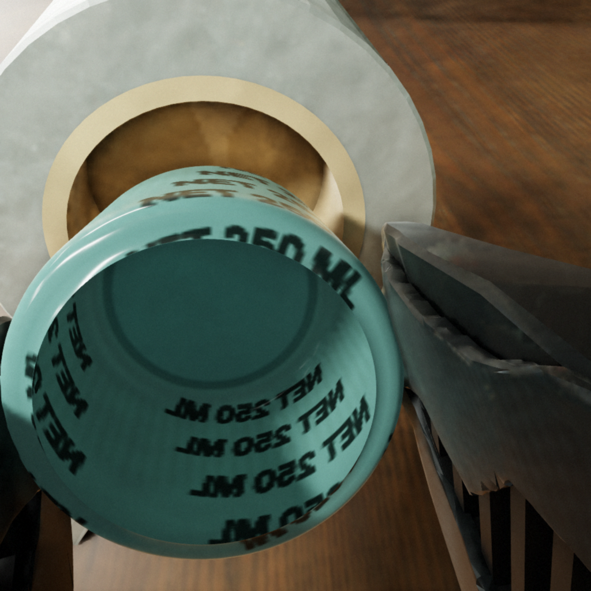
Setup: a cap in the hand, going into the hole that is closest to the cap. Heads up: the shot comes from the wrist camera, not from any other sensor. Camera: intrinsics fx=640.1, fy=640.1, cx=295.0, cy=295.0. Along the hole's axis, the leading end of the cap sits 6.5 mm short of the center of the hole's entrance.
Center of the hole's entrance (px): (209, 235)
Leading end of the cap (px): (212, 293)
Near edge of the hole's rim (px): (206, 100)
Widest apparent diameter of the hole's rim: 277 px
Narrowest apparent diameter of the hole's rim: 237 px
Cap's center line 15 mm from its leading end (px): (211, 340)
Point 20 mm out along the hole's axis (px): (211, 336)
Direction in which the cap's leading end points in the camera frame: [-0.12, -0.32, 0.94]
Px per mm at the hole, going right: 8.0
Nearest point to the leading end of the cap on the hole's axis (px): (210, 263)
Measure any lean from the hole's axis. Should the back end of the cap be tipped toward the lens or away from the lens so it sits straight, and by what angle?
Away from the lens, 17°
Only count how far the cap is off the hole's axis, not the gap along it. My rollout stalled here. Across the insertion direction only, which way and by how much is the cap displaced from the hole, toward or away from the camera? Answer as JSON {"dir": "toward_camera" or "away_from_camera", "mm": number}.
{"dir": "away_from_camera", "mm": 4.4}
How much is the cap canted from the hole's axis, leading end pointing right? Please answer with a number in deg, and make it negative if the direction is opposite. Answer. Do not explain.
1
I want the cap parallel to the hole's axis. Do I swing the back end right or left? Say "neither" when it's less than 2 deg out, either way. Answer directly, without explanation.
neither
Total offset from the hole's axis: 4.4 mm
